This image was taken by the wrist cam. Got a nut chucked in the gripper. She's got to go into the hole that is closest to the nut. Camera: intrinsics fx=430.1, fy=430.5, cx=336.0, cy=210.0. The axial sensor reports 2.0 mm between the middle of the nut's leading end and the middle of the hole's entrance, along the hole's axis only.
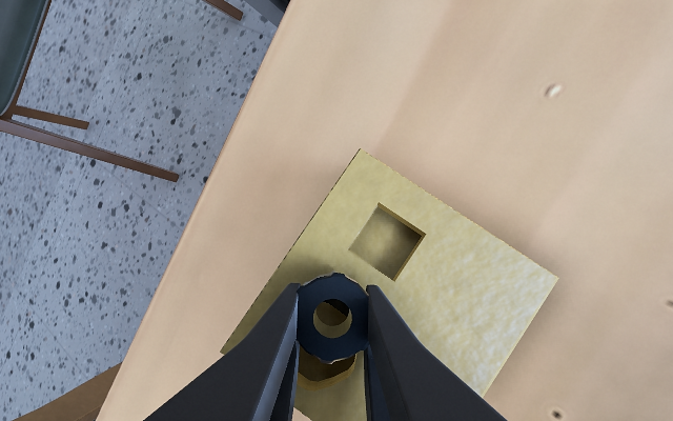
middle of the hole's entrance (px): [316, 345]
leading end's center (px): [332, 308]
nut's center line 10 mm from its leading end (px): [332, 314]
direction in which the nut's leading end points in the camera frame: [-0.01, 0.08, 1.00]
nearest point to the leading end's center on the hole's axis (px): [315, 347]
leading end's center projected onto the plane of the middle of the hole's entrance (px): [333, 308]
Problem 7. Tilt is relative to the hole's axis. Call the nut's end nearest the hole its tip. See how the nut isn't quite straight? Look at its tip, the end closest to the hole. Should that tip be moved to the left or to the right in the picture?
Right
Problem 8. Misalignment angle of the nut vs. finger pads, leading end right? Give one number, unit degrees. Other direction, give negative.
0
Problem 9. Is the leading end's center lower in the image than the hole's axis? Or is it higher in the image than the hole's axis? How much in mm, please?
10.4 mm higher
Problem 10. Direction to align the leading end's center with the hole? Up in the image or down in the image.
down
